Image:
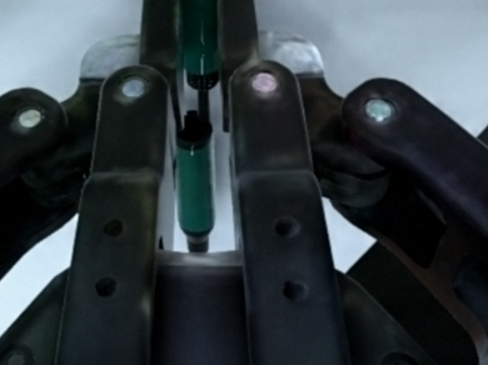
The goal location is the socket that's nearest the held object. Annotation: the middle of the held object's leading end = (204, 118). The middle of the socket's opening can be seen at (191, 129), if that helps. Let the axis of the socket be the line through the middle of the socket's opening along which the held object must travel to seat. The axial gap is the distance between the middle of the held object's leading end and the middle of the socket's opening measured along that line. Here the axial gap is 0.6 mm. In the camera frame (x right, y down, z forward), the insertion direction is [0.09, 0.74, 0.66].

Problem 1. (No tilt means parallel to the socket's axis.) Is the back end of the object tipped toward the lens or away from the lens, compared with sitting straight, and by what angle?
Toward the lens, 4°
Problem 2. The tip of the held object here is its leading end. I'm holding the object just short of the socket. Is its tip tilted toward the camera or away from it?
Away from the camera.
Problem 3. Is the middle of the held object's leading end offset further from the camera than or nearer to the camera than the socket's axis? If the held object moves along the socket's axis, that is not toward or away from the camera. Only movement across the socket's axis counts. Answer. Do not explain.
further
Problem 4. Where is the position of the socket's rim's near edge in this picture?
(192, 141)
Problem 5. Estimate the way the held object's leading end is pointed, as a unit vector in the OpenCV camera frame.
[0.10, 0.70, 0.71]
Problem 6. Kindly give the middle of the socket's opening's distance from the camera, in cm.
18.6 cm
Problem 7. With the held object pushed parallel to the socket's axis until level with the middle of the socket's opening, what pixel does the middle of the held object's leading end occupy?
(204, 120)
